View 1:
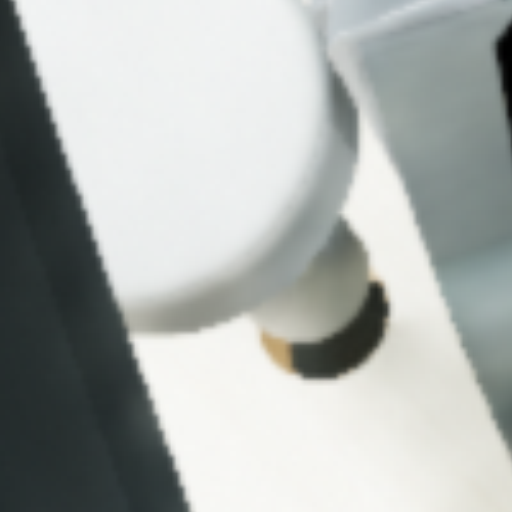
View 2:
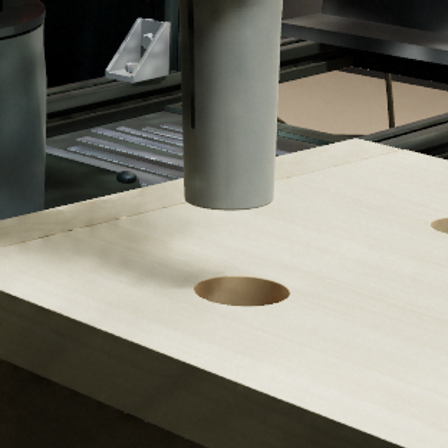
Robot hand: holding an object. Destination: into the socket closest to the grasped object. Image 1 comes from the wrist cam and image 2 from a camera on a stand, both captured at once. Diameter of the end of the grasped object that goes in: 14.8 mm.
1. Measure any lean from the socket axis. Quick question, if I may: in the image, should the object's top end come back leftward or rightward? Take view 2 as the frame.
It should come back 2° rightward.

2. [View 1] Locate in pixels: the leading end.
[306, 277]

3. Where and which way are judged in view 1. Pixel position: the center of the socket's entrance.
[322, 314]

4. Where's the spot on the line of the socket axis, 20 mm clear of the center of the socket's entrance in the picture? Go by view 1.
[268, 266]

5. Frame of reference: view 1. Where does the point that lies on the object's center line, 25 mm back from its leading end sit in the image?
[237, 212]

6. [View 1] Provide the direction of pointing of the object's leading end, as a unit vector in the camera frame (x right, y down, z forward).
[0.30, 0.45, 0.84]

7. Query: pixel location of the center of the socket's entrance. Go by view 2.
[241, 290]

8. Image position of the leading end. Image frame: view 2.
[228, 199]

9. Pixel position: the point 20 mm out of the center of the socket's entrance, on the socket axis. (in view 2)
[247, 172]

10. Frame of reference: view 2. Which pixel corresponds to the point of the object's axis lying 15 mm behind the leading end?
[229, 108]

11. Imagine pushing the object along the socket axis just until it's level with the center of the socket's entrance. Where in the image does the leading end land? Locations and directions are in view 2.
[225, 290]

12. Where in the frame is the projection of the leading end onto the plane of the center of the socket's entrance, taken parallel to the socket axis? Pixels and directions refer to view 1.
[345, 314]
